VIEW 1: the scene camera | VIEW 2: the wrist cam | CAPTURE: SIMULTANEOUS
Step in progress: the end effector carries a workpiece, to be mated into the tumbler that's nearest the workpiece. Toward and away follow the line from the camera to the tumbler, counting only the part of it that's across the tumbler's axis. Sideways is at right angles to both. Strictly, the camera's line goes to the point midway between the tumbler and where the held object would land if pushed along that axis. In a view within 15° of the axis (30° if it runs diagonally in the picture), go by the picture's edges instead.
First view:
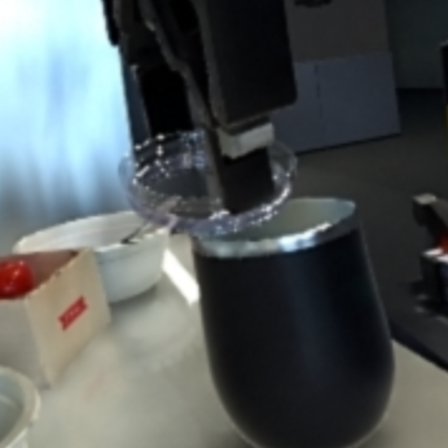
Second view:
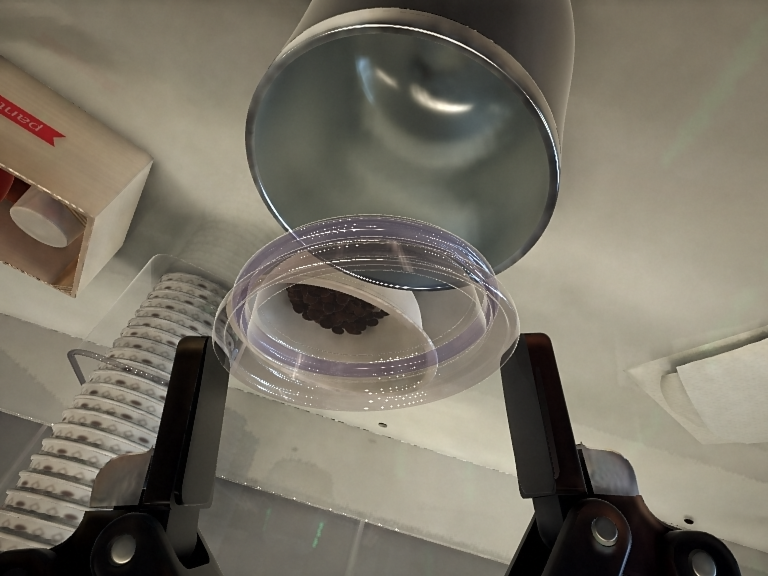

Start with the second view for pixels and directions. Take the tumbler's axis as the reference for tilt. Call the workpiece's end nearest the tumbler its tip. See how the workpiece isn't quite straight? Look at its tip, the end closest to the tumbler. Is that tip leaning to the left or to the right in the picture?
Left

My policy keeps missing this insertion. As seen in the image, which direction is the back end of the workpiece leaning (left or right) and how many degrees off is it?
Right, 16 degrees

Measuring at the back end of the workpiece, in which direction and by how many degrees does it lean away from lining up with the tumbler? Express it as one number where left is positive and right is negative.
-16°

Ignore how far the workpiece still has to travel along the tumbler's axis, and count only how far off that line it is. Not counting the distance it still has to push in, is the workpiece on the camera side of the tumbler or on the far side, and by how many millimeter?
On the far side, 28 mm.

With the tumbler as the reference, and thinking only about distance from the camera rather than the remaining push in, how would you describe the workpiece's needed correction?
Closer to the camera

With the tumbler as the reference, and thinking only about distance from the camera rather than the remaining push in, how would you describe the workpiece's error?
Further from the camera than the target
